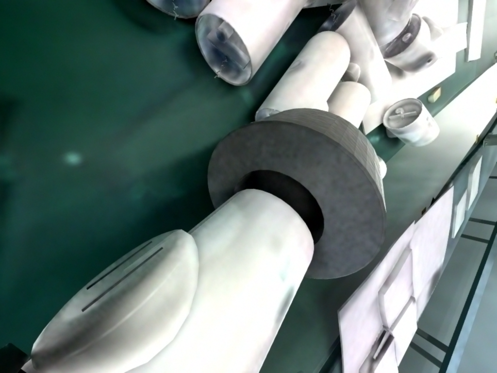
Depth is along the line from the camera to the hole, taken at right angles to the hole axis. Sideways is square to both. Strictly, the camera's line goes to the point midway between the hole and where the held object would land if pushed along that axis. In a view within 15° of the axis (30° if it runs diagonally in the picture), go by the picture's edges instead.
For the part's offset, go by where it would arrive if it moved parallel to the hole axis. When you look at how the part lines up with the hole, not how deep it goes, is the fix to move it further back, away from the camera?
No
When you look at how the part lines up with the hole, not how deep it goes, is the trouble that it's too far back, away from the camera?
Yes
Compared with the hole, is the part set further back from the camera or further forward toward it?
Further back
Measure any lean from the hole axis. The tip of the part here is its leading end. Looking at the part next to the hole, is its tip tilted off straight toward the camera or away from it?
Its tip is tilted off toward the camera.
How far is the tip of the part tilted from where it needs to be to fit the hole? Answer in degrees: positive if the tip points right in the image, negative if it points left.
+3.5°
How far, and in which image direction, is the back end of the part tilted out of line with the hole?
3.5° to the left
